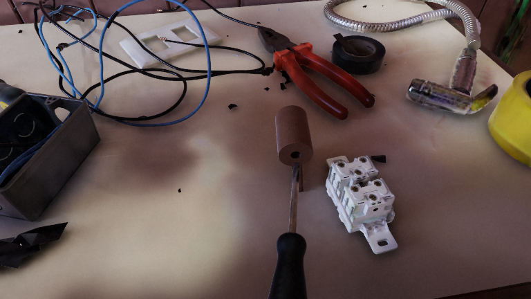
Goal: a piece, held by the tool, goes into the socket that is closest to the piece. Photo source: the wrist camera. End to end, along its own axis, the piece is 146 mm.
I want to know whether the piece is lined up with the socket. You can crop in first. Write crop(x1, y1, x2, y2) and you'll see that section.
crop(260, 130, 360, 230)
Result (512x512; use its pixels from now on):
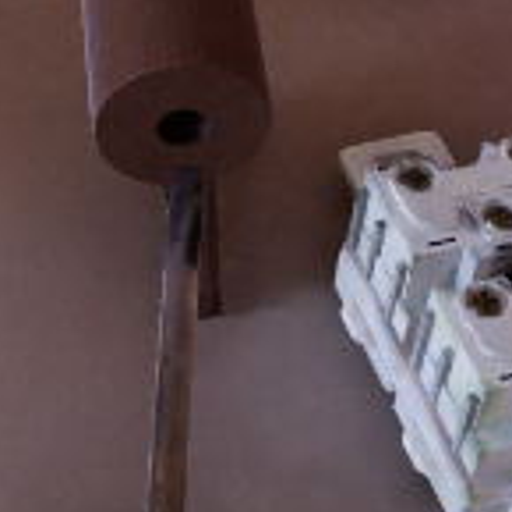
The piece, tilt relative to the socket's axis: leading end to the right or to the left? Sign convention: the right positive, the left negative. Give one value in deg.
+8.0
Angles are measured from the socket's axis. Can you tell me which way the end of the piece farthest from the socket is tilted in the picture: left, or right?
Left
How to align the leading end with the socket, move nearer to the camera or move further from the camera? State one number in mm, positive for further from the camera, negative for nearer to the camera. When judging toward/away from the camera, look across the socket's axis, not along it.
0
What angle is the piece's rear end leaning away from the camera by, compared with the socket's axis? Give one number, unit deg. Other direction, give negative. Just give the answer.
-3.4
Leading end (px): (188, 168)
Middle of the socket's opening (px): (182, 127)
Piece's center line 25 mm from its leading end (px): (179, 302)
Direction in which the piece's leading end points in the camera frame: [0.11, -0.69, 0.71]
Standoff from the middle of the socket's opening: 8 mm
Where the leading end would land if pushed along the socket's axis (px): (183, 126)
